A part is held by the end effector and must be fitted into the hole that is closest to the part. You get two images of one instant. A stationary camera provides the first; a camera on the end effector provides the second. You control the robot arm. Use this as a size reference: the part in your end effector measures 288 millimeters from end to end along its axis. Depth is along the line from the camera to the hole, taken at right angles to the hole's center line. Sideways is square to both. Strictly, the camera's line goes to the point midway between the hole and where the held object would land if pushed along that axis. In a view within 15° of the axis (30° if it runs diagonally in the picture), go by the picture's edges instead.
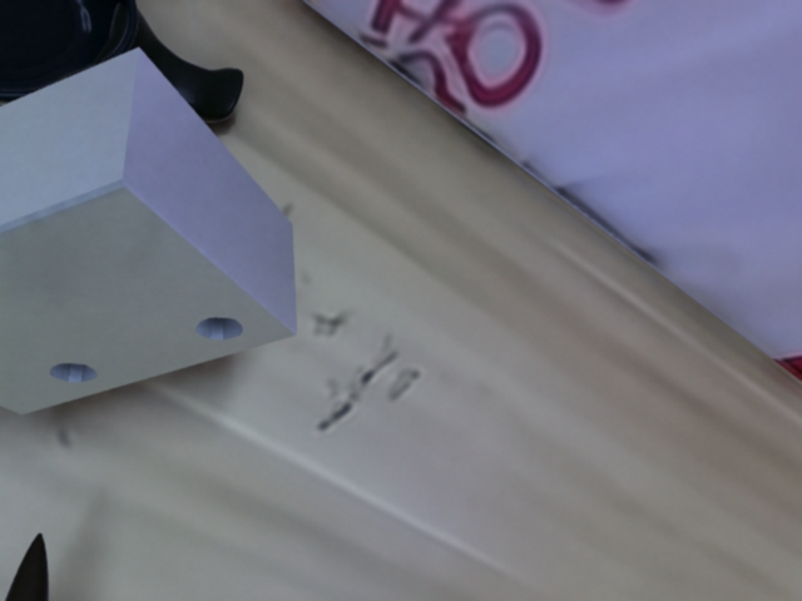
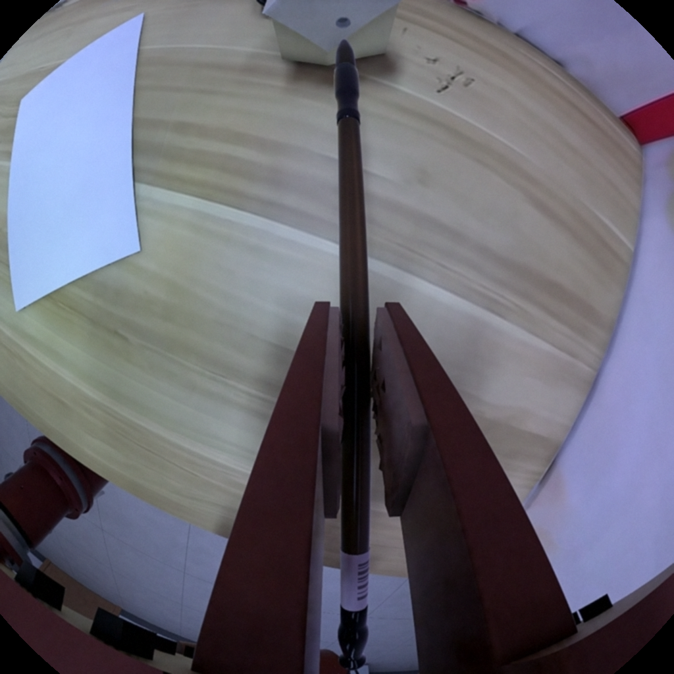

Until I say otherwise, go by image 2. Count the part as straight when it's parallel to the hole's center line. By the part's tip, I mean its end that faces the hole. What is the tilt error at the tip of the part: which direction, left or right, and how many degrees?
Right, 2°

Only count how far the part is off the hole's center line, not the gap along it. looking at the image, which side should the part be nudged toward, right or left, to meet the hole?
right

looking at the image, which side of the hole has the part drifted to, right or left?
left

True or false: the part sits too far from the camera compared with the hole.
False
